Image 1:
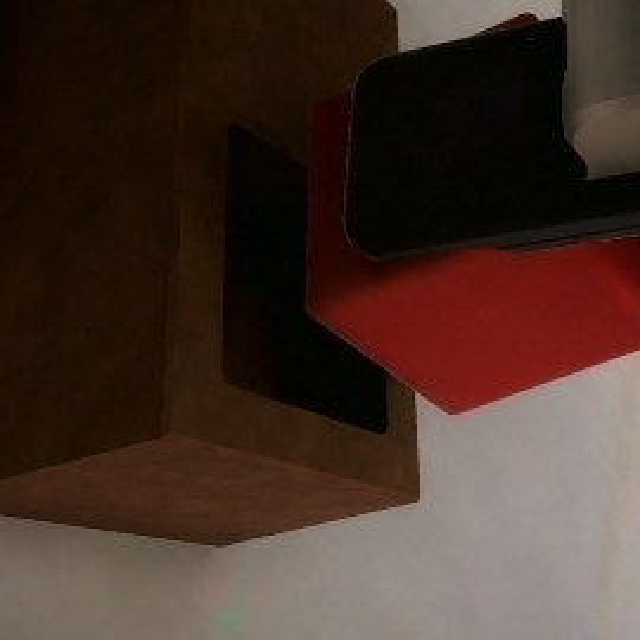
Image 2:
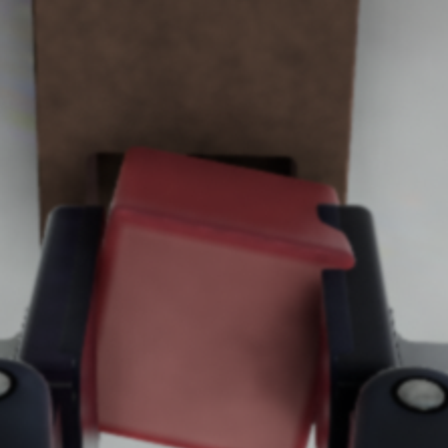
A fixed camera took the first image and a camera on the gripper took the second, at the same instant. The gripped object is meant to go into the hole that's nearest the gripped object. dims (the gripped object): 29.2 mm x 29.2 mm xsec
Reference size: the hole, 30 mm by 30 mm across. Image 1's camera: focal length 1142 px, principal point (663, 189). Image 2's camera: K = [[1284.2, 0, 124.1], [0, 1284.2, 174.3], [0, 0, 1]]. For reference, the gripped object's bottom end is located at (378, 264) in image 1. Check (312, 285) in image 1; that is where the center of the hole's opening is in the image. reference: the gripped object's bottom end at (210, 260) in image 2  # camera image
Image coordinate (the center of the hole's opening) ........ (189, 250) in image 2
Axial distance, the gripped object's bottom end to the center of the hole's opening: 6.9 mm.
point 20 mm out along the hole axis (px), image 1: (466, 241)
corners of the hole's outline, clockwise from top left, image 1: (228, 118), (380, 214), (388, 437), (220, 382)
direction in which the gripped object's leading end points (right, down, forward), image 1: [-0.91, 0.35, 0.20]
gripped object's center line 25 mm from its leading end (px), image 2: (208, 332)
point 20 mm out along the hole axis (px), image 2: (184, 315)
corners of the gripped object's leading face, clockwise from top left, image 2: (128, 140), (337, 184), (289, 375), (89, 333)
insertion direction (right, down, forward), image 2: [0.08, -0.38, 0.92]
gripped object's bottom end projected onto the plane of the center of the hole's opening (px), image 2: (211, 239)
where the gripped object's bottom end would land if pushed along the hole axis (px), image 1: (328, 279)
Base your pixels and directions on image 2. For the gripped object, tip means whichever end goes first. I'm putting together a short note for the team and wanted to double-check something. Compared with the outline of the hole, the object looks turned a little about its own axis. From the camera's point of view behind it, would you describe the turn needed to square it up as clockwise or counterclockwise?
Counterclockwise
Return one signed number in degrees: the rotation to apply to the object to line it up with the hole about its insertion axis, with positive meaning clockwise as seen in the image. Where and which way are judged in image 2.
-10.9
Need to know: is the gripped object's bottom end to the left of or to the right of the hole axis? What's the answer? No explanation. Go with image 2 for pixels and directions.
right
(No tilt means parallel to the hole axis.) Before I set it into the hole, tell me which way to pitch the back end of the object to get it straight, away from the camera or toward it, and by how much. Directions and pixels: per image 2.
Away from the camera by 5.7°
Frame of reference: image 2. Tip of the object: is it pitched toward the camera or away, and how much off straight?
Away, 5.7°
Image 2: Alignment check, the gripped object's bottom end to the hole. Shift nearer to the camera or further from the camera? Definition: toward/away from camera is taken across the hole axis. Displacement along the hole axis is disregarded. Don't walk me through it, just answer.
further
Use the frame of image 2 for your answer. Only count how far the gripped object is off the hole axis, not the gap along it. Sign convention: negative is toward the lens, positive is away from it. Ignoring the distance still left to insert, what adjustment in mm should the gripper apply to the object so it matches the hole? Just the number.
1.9
